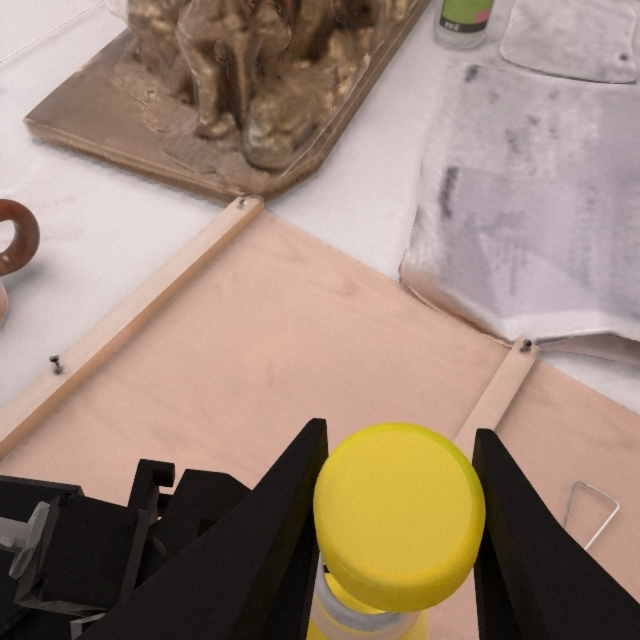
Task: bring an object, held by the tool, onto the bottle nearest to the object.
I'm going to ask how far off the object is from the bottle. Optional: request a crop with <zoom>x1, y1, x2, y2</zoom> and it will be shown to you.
<zoom>230, 370, 500, 640</zoom>
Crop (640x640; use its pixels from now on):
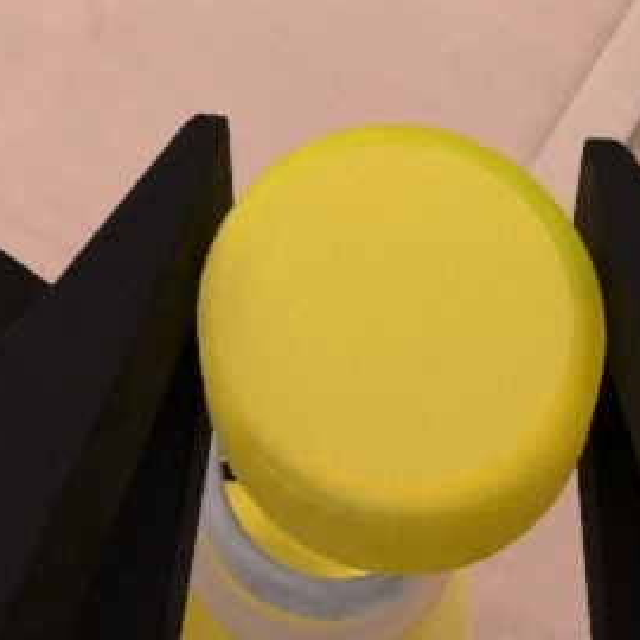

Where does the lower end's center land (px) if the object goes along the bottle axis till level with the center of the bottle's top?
(356, 452)

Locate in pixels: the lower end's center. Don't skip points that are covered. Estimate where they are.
(395, 371)

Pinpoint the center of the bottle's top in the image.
(329, 457)

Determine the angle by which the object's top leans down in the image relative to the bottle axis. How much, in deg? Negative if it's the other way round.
0

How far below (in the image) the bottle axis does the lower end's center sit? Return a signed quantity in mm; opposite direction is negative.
0

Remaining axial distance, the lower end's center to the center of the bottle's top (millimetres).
Unclear when looking along the axis: probably 15 to 31 mm. A side view would settle it.

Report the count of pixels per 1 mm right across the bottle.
10.1

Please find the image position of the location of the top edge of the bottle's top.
(323, 327)

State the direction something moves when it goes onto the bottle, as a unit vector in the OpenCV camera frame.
[-0.03, 0.56, 0.83]

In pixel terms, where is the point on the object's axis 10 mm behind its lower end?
(397, 335)

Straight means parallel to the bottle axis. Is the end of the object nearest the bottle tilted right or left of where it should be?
right

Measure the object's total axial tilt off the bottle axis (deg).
7
